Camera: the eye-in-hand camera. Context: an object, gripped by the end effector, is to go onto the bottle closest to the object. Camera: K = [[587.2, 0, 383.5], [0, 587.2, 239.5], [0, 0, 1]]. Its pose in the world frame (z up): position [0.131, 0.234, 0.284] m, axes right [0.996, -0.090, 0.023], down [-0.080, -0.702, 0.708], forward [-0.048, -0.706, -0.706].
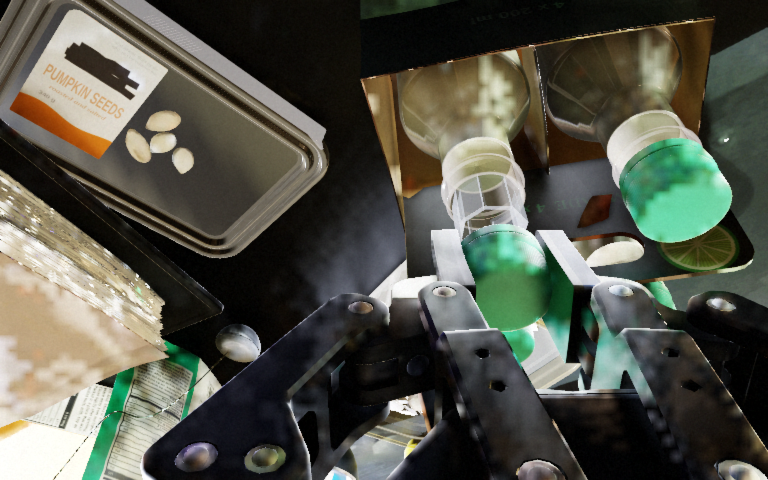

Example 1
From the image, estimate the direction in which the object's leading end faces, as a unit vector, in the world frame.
[0.01, -0.13, -0.99]

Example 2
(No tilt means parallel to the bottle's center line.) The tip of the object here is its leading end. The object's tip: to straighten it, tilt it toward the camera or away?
Toward, by 7.6°.

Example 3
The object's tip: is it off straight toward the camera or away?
Away, by 7.6°.

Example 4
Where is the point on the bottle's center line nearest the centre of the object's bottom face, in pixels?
[495, 246]

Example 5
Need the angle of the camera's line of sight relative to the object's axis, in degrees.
40.6°

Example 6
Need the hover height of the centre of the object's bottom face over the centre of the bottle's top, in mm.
6.1 mm

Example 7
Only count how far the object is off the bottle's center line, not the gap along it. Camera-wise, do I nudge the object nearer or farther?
nearer

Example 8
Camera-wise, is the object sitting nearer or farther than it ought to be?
farther

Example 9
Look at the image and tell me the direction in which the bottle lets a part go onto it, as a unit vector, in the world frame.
[0.00, 0.00, -1.00]

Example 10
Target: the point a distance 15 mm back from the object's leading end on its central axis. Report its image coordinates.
[505, 294]

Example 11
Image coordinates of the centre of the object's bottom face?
[496, 258]

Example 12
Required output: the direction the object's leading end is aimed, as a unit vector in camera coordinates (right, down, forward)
[0.00, -0.61, 0.79]

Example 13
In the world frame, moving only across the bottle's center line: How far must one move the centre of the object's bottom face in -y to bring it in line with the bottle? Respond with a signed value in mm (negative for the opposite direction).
-5.2

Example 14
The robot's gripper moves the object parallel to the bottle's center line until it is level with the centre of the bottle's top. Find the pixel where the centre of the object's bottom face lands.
[493, 243]

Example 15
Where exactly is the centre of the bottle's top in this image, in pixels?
[492, 231]

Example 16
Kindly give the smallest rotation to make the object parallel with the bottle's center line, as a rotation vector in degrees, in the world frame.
[8, 0, 0]
